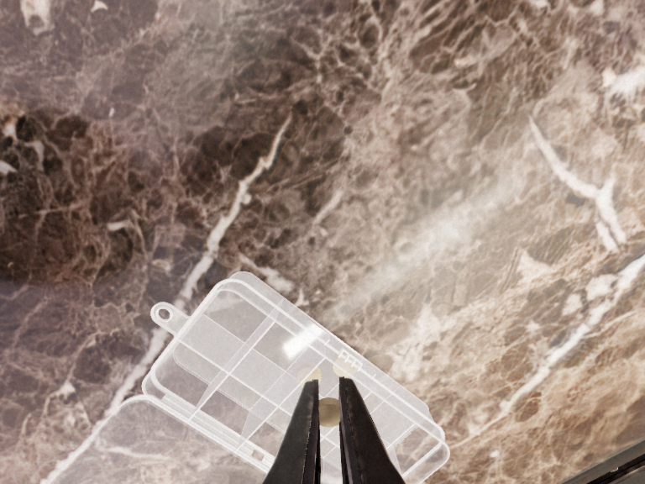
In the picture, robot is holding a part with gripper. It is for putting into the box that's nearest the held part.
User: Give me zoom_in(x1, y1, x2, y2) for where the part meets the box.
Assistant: zoom_in(250, 290, 410, 450)
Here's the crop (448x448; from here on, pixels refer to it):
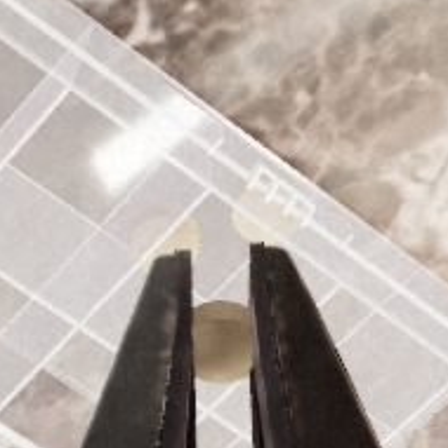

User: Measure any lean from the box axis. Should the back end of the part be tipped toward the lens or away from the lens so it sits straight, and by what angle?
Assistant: Toward the lens, 4.8°

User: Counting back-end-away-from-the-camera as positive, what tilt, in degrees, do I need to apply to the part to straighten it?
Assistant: -4.8 degrees

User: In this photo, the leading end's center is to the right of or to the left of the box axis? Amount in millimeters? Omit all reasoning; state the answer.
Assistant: 2 mm right

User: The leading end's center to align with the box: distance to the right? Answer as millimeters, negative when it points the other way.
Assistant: -2

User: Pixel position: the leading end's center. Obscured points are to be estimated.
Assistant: [220, 321]

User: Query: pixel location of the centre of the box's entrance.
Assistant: [209, 304]

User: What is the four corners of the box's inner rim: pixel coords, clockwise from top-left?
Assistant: [211, 191], [338, 283], [207, 408], [82, 326]

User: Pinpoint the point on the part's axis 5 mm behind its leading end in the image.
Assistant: [221, 357]

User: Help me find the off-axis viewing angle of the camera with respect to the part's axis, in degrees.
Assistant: 52.2

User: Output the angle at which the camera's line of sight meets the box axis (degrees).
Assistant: 46.4

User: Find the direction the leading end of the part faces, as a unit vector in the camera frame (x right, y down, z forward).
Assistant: [0.00, -0.29, 0.96]

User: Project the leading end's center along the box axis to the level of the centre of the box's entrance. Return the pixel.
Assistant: [219, 304]

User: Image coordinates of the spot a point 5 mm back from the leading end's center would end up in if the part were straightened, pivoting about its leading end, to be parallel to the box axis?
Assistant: [221, 355]
